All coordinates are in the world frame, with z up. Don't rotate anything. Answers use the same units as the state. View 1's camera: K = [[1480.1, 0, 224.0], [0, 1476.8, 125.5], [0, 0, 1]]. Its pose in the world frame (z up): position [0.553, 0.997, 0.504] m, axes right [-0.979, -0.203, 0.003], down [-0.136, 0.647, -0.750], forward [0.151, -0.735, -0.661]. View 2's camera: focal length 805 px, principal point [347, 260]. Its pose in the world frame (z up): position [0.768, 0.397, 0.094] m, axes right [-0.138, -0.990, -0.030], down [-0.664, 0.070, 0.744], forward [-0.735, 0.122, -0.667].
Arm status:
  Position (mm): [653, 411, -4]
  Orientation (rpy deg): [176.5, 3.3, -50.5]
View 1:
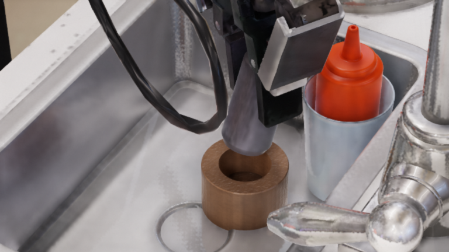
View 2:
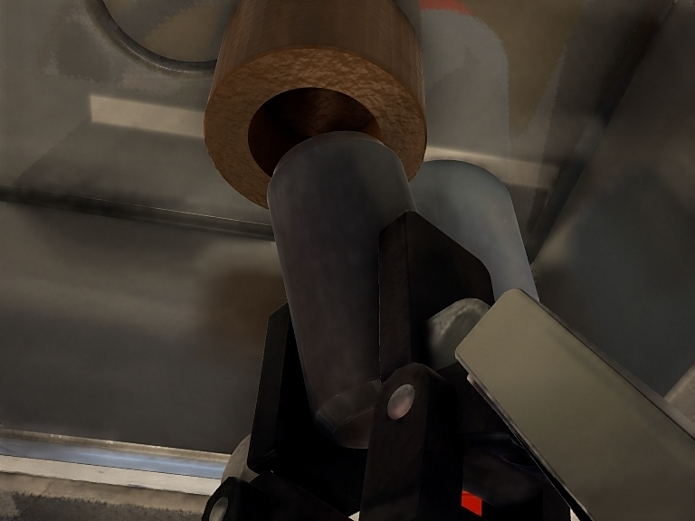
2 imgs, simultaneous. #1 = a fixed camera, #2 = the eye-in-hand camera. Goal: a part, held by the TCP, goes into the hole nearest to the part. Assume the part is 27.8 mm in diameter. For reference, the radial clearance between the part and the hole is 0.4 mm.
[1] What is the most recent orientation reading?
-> [176.5, 3.3, -50.5]
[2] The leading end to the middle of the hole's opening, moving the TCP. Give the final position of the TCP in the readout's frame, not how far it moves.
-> [652, 415, -15]
